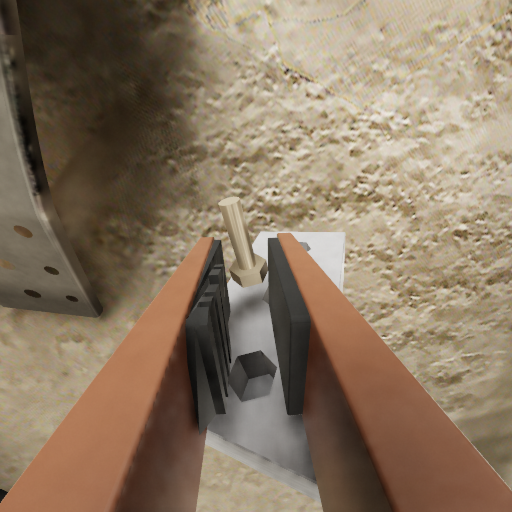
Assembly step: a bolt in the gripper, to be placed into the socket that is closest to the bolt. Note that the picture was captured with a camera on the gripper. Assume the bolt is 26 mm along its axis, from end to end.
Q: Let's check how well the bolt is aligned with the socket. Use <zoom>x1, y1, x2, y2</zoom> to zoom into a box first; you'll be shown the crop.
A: <zoom>180, 200, 370, 390</zoom>
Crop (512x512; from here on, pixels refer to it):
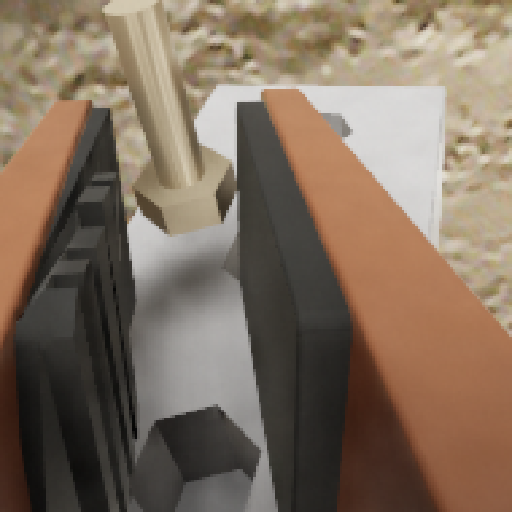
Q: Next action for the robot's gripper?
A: Shift the bolt 8.8 mm right and 3.1 mm away from the camera. Then guide it straight in.
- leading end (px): [190, 201]
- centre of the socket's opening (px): [271, 254]
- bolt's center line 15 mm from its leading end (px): [159, 98]
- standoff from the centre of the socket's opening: 15.9 mm
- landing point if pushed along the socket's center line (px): [215, 285]
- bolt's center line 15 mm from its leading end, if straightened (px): [159, 99]
